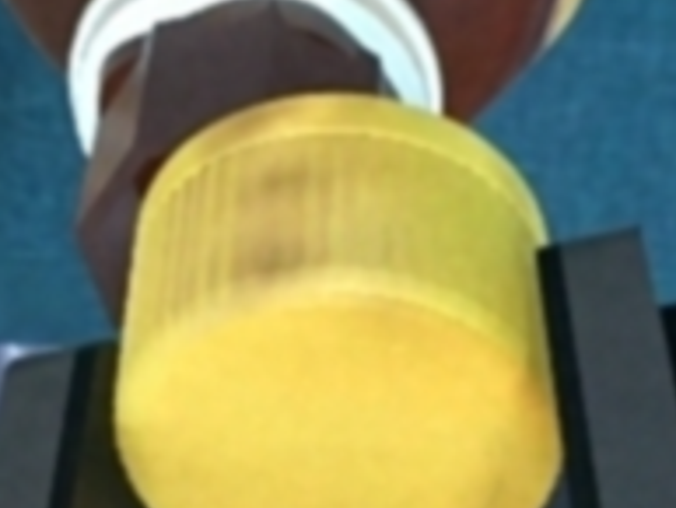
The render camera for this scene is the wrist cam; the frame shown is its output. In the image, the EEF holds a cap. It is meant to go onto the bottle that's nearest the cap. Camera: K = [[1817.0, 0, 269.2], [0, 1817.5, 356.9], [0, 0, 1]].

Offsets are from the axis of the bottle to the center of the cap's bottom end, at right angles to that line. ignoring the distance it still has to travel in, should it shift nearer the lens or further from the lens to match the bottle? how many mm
further from the lens, 2.1 mm

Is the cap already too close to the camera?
Yes

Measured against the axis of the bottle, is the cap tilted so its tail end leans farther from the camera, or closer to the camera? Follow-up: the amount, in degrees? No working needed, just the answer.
0 degrees
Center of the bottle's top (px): [240, 256]
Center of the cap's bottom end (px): [337, 266]
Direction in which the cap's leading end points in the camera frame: [0.04, -0.68, 0.74]
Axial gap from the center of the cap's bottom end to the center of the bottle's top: 3.2 mm
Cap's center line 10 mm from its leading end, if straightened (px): [334, 361]
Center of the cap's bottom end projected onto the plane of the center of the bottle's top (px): [337, 238]
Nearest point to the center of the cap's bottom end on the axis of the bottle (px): [238, 284]
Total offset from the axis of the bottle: 7.3 mm
